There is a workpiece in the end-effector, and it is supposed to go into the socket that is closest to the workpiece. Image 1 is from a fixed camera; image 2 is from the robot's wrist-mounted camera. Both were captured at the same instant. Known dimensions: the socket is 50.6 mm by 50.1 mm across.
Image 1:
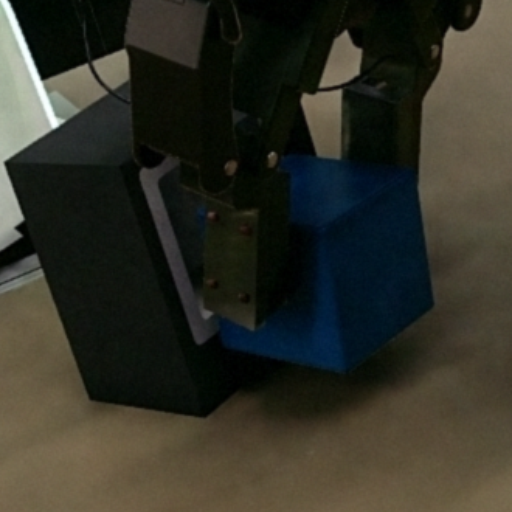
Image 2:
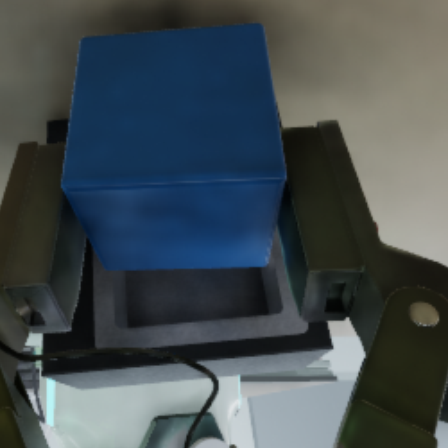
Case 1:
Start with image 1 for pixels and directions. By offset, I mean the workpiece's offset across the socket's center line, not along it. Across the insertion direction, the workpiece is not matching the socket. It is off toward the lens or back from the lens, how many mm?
Back from the lens, 6.7 mm.
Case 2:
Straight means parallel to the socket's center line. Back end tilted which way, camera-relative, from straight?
Away from the camera.
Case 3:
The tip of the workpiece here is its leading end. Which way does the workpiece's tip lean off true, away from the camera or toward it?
Toward
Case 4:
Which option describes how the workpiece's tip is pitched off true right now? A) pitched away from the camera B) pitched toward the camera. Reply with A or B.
B
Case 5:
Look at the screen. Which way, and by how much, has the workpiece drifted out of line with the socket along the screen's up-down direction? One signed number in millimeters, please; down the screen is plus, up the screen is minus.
+10.5 mm
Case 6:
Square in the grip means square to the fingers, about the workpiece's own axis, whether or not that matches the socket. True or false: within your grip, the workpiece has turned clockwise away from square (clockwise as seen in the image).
True
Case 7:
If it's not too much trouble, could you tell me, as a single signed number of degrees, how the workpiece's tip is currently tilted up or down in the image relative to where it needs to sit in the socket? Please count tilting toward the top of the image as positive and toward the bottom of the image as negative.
+4°
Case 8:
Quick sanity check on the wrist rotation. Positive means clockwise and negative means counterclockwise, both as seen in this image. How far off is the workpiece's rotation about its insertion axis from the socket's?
5°
